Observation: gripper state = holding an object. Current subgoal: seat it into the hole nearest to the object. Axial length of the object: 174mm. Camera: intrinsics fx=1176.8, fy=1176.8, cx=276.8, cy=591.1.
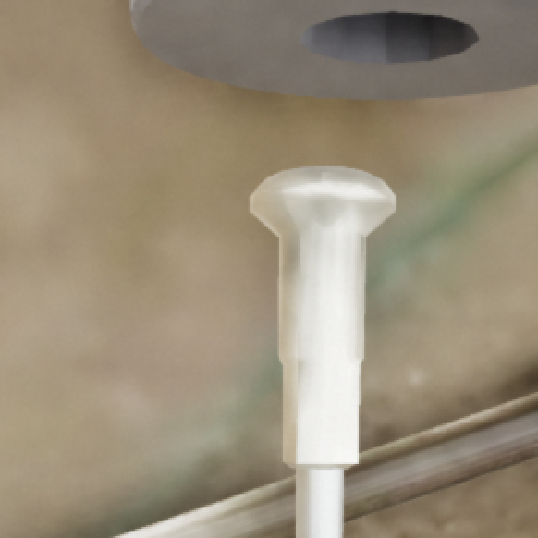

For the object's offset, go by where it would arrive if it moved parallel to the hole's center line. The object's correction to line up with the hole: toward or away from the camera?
Toward
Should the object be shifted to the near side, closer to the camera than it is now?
Yes
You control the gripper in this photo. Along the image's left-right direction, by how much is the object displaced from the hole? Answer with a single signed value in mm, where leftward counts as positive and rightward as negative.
+4 mm
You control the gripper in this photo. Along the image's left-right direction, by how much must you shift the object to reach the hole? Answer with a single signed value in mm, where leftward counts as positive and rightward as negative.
-4 mm
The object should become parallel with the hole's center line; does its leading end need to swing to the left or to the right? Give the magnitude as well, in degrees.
right, 1°
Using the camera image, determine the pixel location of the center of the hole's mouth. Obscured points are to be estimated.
(388, 39)
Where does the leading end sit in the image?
(322, 171)
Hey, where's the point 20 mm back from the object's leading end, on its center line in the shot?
(319, 489)
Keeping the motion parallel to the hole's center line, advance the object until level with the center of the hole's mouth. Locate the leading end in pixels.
(325, 54)
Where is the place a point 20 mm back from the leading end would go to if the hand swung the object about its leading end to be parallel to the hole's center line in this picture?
(317, 488)
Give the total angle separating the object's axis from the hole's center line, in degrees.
1°
